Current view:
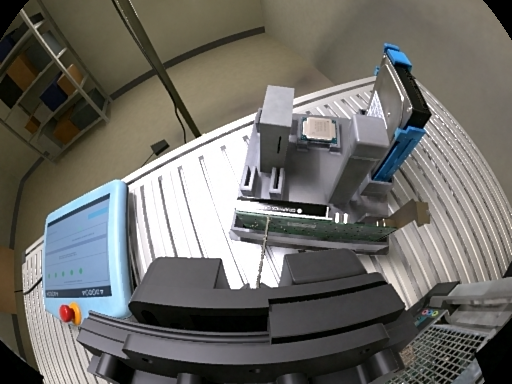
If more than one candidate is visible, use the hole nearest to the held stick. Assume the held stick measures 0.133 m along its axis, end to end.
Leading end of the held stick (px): (268, 220)
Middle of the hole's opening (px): (278, 145)
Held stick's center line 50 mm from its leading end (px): (259, 277)
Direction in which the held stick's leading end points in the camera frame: [0.17, -0.87, 0.46]
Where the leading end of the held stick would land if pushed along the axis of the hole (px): (279, 141)
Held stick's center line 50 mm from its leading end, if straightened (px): (258, 277)
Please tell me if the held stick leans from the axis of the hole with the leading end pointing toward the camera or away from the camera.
Away
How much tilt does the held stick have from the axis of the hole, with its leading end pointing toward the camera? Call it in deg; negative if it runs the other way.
-5
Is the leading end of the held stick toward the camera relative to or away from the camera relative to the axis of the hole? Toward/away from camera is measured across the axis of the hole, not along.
Toward
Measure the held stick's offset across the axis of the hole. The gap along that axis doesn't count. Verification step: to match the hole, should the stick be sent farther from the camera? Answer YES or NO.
YES
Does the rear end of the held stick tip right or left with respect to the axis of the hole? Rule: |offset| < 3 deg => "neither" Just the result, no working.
neither
